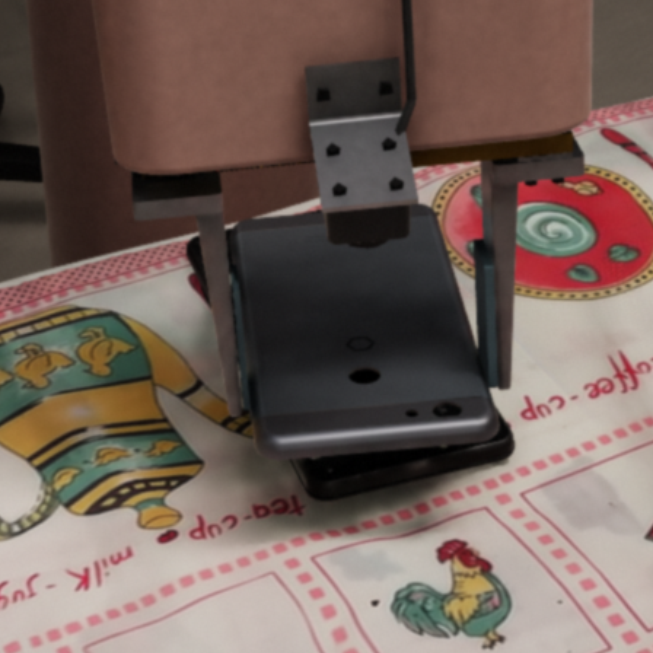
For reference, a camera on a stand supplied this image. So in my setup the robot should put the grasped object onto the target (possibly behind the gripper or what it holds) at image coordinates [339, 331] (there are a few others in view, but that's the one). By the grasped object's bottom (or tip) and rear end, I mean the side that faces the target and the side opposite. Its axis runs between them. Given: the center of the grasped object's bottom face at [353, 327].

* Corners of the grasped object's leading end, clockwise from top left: [228, 232], [434, 213], [503, 441], [255, 462]
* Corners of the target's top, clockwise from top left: [181, 236], [362, 198], [520, 439], [313, 488]
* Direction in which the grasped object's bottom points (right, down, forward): [0.10, 0.86, 0.50]
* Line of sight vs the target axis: 51°
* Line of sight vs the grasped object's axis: 59°
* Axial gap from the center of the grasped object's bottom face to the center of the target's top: 22.6 mm
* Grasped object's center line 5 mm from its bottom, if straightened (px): [353, 315]
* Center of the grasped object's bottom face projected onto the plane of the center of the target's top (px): [352, 378]
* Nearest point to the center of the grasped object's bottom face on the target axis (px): [340, 280]

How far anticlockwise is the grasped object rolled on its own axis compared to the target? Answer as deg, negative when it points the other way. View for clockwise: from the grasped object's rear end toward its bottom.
-14

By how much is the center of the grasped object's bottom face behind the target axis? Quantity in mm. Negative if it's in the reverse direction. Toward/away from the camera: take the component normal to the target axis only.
-25.7

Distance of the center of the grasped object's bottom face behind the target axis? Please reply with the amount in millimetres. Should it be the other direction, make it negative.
-25.7

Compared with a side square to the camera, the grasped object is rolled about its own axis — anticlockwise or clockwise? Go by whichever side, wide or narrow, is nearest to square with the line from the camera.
Anticlockwise

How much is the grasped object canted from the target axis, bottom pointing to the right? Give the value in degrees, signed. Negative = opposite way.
3

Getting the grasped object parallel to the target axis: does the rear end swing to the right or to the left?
Right

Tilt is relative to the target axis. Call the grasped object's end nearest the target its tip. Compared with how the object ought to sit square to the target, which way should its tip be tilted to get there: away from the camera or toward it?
Away from the camera

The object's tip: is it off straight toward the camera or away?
Toward, by 8°.
